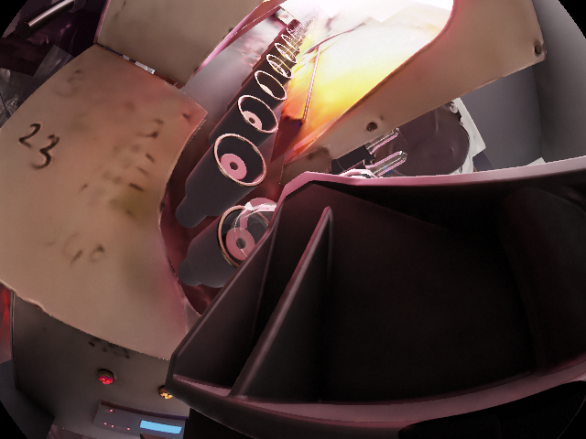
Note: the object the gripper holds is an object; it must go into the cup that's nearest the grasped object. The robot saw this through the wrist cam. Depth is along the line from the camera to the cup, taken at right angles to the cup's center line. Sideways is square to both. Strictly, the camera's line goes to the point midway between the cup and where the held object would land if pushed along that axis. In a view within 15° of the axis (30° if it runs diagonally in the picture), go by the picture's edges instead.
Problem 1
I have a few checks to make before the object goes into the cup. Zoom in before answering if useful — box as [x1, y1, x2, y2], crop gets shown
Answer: [170, 180, 290, 300]
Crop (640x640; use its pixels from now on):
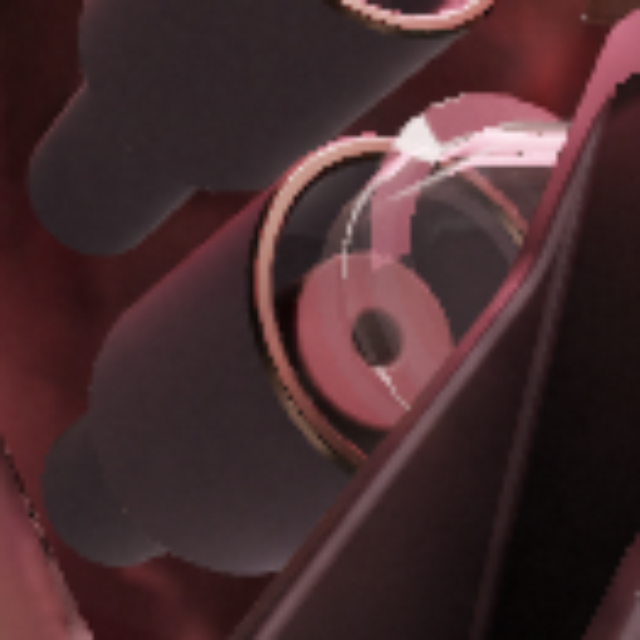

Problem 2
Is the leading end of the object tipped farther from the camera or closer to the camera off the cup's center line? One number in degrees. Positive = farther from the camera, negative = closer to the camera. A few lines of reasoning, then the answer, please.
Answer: If it were straight, the object would be seen about 40° from end-on
It's seen about 39° from end-on
Its tail end leans 40 - 39 = 1° closer to the camera, so its leading end points farther from the camera
=> 1

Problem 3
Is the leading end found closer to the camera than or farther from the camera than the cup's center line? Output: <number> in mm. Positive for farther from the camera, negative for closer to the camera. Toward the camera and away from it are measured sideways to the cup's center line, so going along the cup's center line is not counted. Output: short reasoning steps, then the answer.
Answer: Leading end at (434, 307), cup at (425, 311)
Gap along the axis ≈ 7.7 mm
Pushed straight in, it lands at (390, 332)
Its miss has a component of 41.0 px closer to the camera
Scale that way ≈ 7.9 px/mm
Offset = 41.0 / 7.9 = 5.2 mm
=> -5.2

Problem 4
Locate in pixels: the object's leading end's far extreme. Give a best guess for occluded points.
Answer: (521, 258)

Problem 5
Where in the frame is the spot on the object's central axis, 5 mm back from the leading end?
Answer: (466, 293)

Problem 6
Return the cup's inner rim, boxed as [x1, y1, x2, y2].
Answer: [275, 156, 557, 478]

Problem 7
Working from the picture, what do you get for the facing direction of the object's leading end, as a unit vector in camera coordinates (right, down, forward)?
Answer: [-0.70, 0.30, 0.65]
